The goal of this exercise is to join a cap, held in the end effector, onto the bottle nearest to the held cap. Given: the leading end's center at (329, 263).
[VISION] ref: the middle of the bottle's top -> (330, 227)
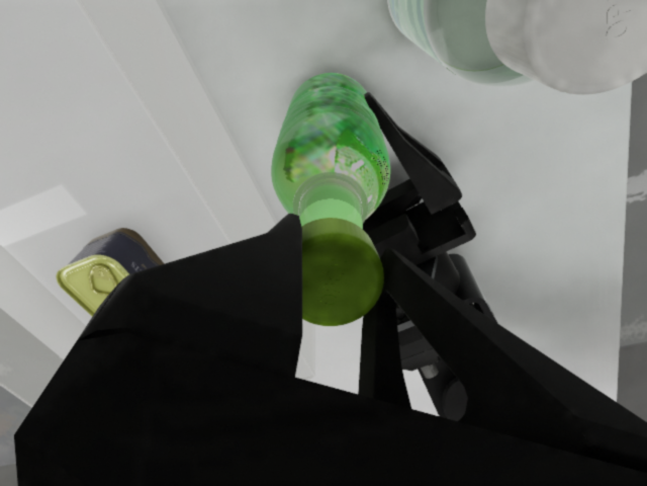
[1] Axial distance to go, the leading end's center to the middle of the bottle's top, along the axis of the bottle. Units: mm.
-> 32.9 mm

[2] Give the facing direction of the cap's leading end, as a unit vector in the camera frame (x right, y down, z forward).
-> [-0.07, -0.38, 0.92]

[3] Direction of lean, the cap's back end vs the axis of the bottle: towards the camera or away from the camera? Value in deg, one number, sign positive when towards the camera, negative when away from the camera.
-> 13

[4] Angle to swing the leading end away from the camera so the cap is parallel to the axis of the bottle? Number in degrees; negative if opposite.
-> -13

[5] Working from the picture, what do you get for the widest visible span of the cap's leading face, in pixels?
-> 96

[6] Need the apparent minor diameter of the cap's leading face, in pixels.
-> 86

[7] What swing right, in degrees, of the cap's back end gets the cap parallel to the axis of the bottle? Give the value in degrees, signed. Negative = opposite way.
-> -5

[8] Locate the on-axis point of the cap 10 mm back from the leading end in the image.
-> (332, 278)

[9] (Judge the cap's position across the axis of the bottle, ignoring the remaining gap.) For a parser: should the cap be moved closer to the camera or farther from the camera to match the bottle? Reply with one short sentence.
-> It should be moved farther from the camera.

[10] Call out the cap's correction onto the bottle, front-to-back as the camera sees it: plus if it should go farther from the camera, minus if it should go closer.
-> +7.5 mm

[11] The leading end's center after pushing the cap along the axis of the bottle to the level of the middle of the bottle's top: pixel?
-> (330, 211)
